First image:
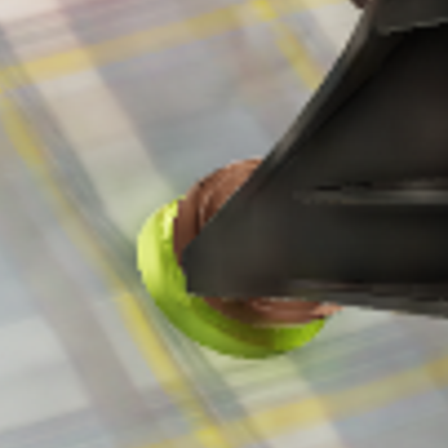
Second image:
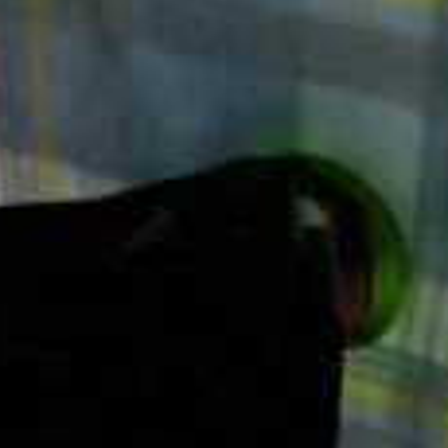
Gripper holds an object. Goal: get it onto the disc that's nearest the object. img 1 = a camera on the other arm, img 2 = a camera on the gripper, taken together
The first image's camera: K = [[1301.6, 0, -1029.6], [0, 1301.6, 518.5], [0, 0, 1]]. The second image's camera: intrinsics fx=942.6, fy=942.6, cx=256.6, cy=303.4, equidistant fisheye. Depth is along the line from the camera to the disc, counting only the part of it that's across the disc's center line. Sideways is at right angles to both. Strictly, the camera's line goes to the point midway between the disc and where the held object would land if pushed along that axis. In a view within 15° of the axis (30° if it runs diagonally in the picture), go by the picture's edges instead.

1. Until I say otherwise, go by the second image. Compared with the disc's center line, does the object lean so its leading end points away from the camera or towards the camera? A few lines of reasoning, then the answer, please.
If it were straight, the object would be seen about 39° from end-on
It's seen about 35° from end-on
Its rear end leans 39 - 35 = 4° towards the camera, so its leading end points away from the camera
Answer: away
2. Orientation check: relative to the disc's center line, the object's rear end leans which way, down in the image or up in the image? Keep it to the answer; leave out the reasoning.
down
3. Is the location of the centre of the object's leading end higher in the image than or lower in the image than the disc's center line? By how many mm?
higher, 3.0 mm
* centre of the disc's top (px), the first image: (243, 266)
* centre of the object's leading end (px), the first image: (258, 247)
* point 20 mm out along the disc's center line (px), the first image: (321, 224)
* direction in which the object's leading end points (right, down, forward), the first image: [-0.04, 0.19, 0.98]
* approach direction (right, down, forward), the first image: [-0.02, 0.33, 0.95]
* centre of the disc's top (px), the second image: (294, 263)
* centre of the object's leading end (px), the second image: (272, 263)
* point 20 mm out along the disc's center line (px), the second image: (246, 307)
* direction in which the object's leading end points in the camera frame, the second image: [0.36, -0.49, 0.80]
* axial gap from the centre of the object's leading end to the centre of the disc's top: 4.5 mm
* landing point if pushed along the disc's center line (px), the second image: (283, 254)
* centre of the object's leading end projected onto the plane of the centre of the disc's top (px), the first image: (242, 256)
